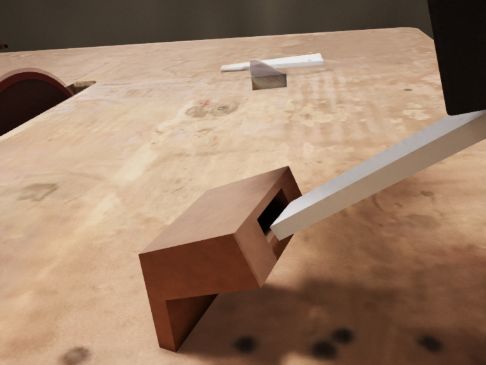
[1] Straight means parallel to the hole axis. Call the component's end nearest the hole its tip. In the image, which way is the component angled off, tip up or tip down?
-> Tip down
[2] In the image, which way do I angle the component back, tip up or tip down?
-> Tip up
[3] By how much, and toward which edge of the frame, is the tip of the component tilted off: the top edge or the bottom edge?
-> 13° toward the bottom edge
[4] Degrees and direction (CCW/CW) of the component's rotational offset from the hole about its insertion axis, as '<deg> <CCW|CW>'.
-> 4 CW
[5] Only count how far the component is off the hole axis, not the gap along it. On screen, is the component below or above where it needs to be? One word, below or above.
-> below
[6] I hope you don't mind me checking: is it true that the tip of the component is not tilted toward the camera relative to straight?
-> Yes
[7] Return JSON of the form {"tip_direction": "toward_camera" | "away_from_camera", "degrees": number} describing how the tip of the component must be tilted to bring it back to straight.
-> {"tip_direction": "toward_camera", "degrees": 5}
